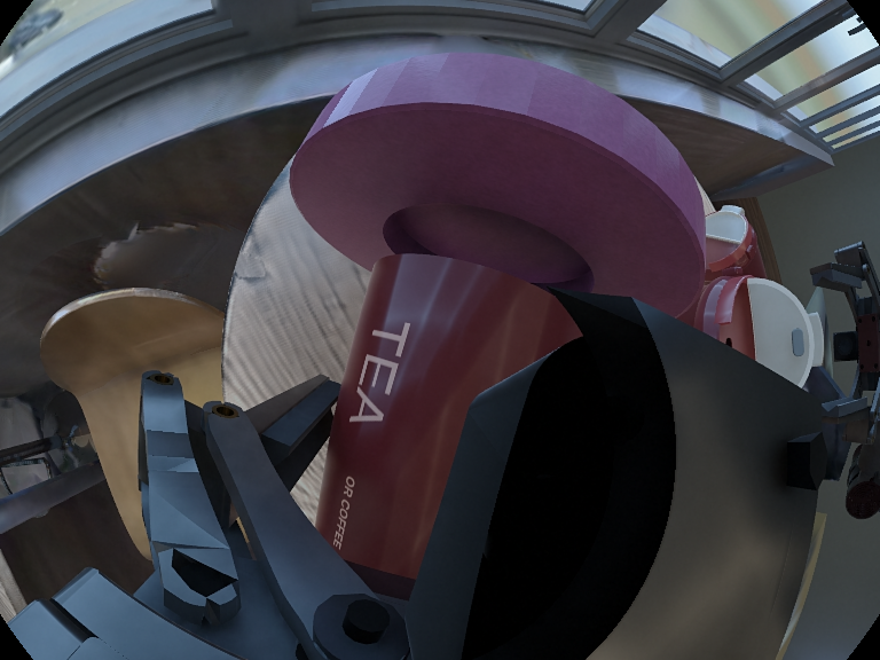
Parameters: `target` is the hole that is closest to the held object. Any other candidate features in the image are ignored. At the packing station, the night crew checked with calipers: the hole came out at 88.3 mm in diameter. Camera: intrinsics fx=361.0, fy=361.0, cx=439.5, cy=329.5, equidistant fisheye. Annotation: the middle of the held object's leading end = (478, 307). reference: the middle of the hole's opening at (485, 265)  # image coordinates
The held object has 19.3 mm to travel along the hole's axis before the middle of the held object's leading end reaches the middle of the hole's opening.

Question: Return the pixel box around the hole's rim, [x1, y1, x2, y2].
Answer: [382, 203, 594, 307]
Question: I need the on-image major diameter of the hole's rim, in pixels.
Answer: 218 px
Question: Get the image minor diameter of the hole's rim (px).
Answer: 87 px
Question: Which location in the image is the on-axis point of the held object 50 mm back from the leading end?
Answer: (436, 435)
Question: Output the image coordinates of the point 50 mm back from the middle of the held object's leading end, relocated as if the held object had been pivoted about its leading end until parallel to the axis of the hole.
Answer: (439, 436)
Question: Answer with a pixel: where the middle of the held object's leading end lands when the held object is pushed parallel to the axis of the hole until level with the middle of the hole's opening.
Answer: (491, 261)
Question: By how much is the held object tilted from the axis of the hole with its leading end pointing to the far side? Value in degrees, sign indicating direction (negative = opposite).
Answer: 0
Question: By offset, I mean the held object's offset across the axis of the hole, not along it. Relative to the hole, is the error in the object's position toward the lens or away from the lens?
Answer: Toward the lens
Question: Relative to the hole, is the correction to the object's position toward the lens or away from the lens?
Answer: Away from the lens
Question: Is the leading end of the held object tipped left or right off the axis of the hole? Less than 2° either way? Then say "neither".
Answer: neither
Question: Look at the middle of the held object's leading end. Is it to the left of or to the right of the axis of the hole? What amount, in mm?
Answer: right, 1.6 mm
